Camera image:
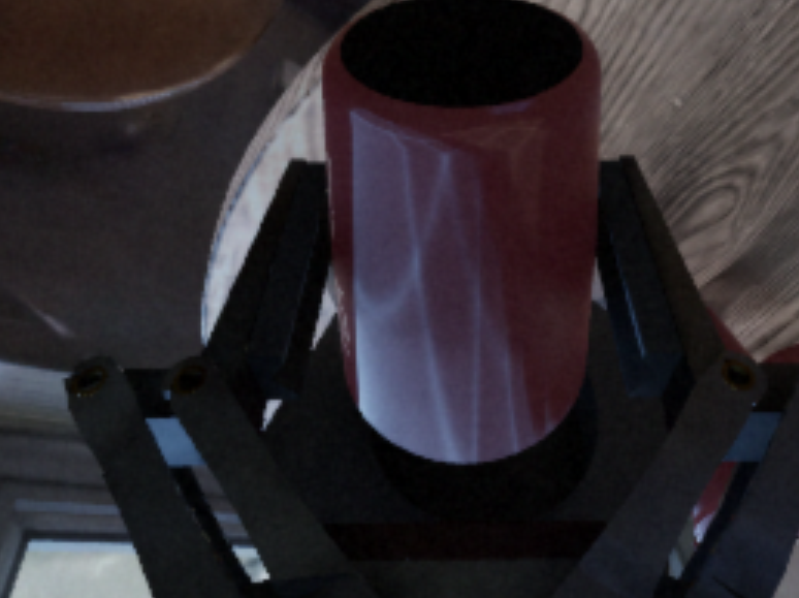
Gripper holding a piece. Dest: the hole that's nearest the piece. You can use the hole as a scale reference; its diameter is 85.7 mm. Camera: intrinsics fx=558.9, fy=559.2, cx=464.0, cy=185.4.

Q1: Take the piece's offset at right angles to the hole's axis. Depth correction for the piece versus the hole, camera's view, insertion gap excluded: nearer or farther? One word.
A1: nearer
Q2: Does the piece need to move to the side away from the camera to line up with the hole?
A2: No
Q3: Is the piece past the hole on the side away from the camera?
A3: Yes
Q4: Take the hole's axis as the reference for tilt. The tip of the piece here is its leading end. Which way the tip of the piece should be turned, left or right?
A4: It should be turned to the left.
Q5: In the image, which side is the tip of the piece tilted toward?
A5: Right
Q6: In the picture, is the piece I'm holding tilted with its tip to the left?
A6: No
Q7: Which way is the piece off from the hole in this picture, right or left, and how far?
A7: Left, 8 mm
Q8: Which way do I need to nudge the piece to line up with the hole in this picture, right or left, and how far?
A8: Right, 8 mm
